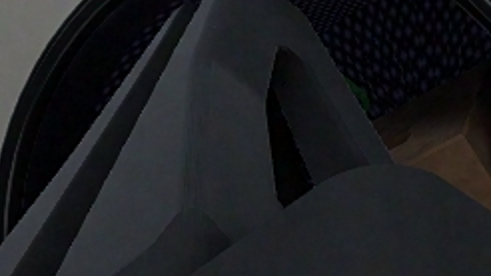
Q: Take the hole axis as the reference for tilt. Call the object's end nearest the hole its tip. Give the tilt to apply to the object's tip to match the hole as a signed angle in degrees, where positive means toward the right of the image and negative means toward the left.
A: -16°
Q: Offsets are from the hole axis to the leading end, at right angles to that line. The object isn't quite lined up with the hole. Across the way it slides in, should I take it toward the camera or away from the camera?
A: away
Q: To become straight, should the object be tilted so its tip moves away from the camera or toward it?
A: It should be tilted so its tip moves toward the camera.
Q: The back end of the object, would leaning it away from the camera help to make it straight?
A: Yes
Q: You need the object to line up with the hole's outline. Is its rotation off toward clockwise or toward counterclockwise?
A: It's off toward clockwise.
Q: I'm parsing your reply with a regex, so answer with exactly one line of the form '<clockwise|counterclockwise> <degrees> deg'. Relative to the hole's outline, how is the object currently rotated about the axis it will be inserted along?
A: clockwise 11 deg
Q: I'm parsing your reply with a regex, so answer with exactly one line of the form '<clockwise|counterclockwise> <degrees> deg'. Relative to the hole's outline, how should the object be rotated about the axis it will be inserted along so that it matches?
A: counterclockwise 11 deg
